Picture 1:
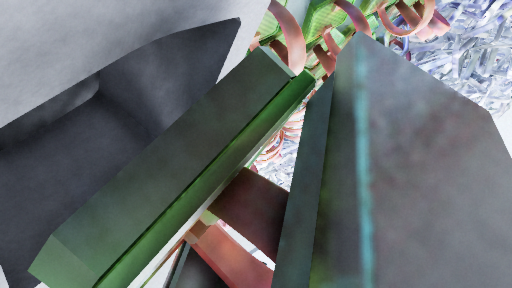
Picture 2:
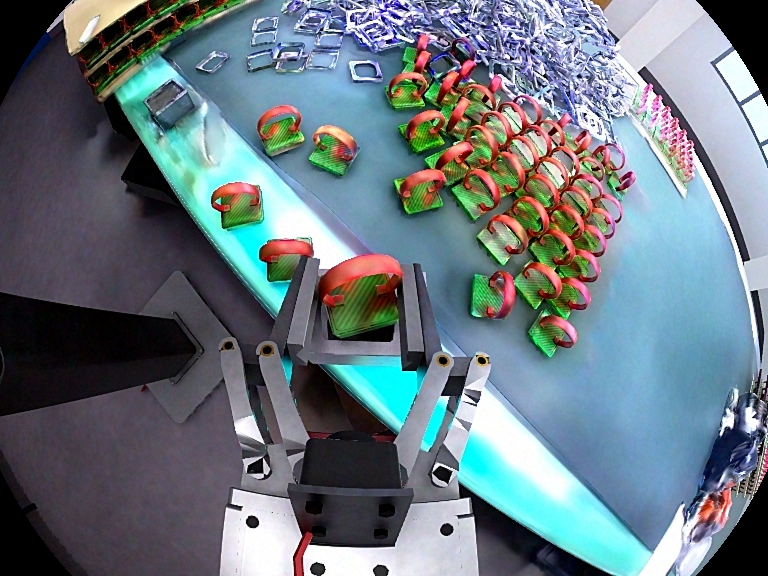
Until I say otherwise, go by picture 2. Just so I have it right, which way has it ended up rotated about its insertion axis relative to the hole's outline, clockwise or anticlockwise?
Anticlockwise

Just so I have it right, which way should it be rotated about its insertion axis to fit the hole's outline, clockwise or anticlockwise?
Clockwise

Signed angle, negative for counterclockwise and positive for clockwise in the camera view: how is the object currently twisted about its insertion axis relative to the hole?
-18.7°

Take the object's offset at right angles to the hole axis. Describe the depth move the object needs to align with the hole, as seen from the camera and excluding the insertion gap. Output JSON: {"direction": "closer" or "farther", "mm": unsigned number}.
{"direction": "closer", "mm": 3.1}

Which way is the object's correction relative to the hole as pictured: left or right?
Left

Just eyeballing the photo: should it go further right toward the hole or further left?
It should go further left.

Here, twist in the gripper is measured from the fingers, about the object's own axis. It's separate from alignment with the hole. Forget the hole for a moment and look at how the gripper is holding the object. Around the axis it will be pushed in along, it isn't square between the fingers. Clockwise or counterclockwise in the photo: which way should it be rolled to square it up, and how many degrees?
clockwise, 19.2 degrees

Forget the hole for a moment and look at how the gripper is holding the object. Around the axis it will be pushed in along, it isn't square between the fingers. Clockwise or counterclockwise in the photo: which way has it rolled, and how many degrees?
counterclockwise, 19.2 degrees

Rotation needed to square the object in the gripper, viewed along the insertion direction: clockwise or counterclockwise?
Clockwise

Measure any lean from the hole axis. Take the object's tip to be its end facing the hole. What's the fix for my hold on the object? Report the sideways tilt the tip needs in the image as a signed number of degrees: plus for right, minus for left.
4.0°

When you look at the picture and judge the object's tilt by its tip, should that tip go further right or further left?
The tip should go further right.

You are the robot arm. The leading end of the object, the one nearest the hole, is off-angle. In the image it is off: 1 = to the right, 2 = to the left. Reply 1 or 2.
2
